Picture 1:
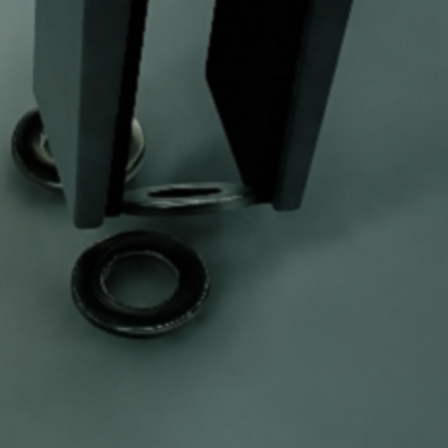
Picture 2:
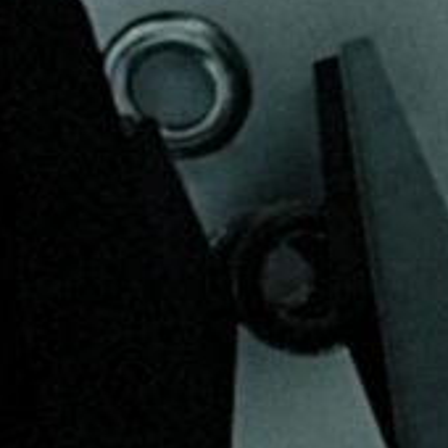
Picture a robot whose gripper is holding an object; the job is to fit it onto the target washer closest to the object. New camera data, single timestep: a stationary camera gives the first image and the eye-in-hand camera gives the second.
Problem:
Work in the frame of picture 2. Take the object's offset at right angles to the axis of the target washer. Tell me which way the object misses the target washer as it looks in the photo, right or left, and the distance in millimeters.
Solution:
Right, 4.8 millimeters
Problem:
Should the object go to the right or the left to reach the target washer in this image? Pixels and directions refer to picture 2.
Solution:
The left
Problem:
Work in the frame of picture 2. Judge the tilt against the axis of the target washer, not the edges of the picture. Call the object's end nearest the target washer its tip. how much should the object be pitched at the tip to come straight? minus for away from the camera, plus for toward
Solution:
+37.0°
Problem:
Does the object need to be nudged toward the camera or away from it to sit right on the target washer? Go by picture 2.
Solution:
Away from it
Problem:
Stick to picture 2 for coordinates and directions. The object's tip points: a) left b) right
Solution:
b
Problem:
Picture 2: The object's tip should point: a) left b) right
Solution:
a
